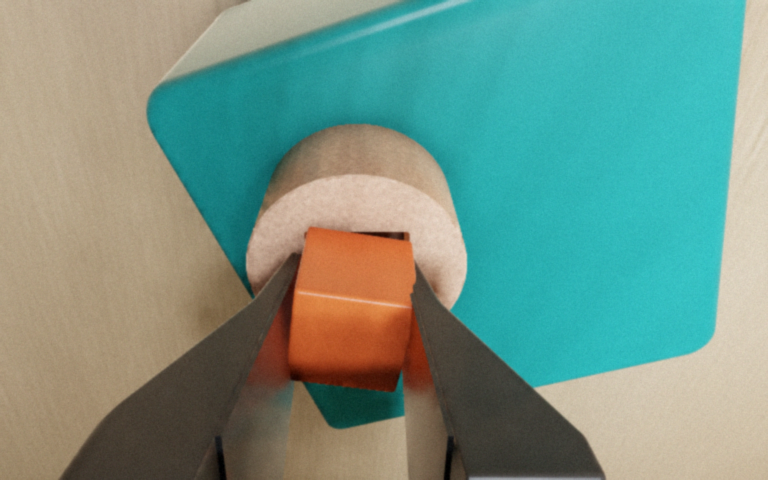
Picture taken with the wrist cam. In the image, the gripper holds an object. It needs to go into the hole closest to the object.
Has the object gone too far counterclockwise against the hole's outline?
No
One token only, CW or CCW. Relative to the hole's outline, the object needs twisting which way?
CCW
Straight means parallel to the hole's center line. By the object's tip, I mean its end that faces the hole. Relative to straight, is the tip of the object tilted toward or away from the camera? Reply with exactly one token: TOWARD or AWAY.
AWAY
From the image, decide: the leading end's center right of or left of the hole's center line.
left
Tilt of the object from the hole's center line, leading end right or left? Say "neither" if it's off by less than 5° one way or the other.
neither
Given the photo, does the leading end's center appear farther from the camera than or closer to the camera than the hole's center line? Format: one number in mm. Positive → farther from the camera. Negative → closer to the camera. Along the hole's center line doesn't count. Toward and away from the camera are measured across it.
-1
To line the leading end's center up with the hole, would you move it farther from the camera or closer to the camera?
farther
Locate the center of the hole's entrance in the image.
(357, 274)
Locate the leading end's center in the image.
(352, 275)
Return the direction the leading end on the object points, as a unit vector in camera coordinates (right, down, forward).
[-0.01, -0.53, 0.85]
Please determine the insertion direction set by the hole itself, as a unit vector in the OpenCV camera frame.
[-0.03, -0.56, 0.83]
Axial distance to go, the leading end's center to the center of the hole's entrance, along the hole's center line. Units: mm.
2 mm
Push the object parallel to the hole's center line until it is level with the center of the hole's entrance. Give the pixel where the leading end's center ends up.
(353, 270)
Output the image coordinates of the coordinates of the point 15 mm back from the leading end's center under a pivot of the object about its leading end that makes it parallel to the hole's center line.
(351, 309)
